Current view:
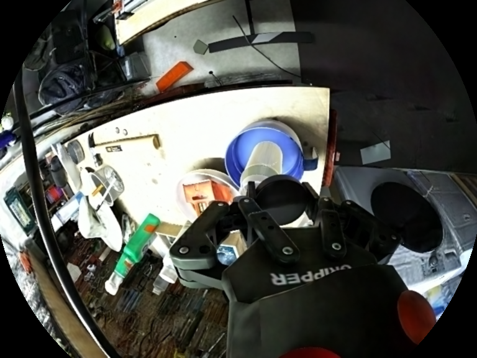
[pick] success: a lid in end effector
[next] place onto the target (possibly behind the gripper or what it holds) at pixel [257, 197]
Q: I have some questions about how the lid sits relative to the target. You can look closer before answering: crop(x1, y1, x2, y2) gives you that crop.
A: crop(190, 100, 350, 260)
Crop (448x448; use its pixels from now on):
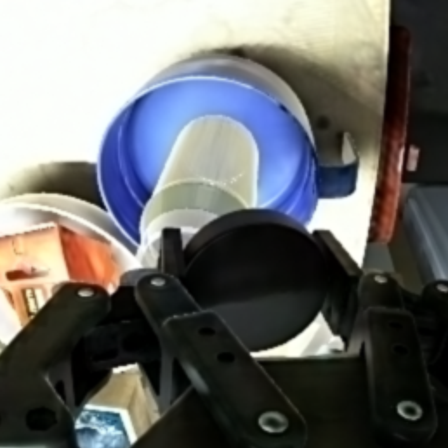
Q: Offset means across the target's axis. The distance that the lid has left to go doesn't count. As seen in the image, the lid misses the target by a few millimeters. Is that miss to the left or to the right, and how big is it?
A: To the right, 21.9 mm
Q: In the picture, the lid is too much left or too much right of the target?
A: Too much right
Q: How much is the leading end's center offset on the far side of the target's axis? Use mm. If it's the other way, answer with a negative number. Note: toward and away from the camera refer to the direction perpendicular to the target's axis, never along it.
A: -11.1
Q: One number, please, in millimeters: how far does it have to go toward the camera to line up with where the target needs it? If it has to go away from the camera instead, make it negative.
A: -11.1 mm
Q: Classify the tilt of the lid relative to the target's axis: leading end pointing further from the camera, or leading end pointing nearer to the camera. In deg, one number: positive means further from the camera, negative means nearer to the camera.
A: 10
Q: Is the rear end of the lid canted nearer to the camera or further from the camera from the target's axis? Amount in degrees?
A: Nearer, 10°
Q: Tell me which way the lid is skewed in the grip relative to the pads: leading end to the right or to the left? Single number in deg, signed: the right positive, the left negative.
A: 0
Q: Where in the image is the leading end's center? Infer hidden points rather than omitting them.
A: (249, 276)
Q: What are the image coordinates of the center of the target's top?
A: (187, 272)
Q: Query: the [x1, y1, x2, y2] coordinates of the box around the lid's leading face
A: [175, 207, 320, 334]
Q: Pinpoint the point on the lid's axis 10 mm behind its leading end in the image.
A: (254, 292)
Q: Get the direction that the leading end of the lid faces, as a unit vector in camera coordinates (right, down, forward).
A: [0.05, -0.42, 0.90]
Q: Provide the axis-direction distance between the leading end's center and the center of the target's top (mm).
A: 9.7 mm
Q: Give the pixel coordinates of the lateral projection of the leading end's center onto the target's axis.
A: (183, 289)
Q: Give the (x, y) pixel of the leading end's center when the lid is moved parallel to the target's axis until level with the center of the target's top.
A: (251, 258)
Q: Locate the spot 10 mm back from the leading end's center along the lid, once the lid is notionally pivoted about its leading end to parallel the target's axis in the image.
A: (247, 296)
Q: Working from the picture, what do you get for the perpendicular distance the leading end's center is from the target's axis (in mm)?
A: 24.6 mm
